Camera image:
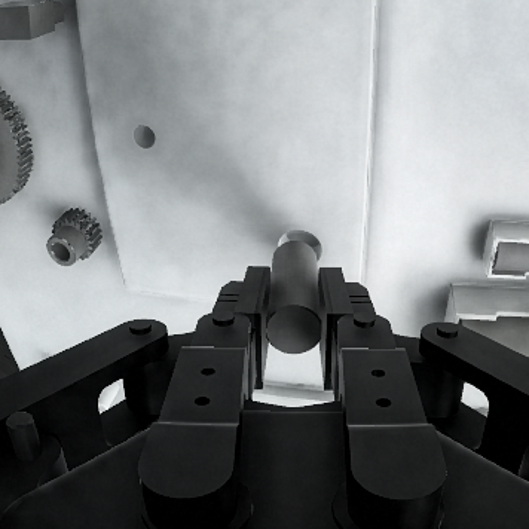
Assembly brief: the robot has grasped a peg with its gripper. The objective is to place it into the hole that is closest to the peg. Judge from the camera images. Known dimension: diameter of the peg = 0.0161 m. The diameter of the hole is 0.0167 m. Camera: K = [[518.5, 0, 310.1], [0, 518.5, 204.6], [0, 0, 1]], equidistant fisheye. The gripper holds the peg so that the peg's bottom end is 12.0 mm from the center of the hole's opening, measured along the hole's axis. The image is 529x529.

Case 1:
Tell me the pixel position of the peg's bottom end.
(294, 260)
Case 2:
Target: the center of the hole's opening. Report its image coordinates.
(299, 249)
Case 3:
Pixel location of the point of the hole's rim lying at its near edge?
(305, 231)
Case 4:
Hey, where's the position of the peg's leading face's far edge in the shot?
(289, 280)
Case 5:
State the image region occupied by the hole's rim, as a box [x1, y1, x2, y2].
[278, 230, 321, 267]
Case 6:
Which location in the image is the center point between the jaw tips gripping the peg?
(294, 305)
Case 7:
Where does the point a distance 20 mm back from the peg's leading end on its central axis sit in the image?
(294, 284)
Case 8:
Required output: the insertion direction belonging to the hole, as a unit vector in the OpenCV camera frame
[0.14, -0.47, 0.87]
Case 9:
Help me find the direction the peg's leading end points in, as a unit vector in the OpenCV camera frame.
[-0.02, -0.30, 0.95]
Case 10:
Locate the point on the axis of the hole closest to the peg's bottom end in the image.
(294, 266)
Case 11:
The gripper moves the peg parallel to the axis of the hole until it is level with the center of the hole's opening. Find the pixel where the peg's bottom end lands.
(299, 243)
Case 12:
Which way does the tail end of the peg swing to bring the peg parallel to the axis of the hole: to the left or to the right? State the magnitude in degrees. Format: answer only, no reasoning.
6° left
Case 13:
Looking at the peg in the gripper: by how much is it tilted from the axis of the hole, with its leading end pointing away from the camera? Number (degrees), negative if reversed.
+13
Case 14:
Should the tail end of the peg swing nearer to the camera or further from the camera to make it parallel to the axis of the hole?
further
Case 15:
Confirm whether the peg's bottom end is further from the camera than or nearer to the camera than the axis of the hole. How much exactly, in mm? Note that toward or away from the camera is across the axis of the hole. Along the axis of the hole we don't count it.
2.7 mm nearer
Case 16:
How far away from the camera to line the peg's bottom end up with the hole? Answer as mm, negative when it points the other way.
+2.7
